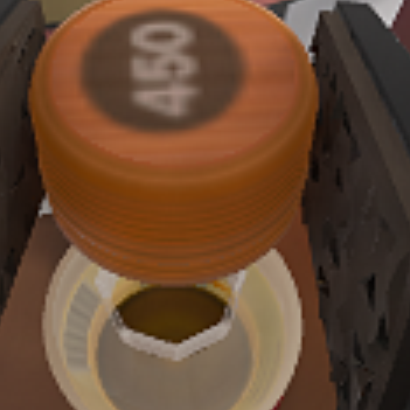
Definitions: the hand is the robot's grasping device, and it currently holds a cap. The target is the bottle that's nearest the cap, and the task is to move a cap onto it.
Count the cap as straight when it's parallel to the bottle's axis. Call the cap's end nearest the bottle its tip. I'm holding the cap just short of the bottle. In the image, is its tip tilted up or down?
Down
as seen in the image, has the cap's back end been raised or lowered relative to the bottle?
it's been raised.
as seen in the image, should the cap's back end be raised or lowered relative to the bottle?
it should be lowered.
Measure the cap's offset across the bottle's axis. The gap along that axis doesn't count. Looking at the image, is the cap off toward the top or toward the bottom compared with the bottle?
It's off toward the top of the image.
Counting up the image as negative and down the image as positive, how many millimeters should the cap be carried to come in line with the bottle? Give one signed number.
+5.1 mm
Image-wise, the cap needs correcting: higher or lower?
Lower
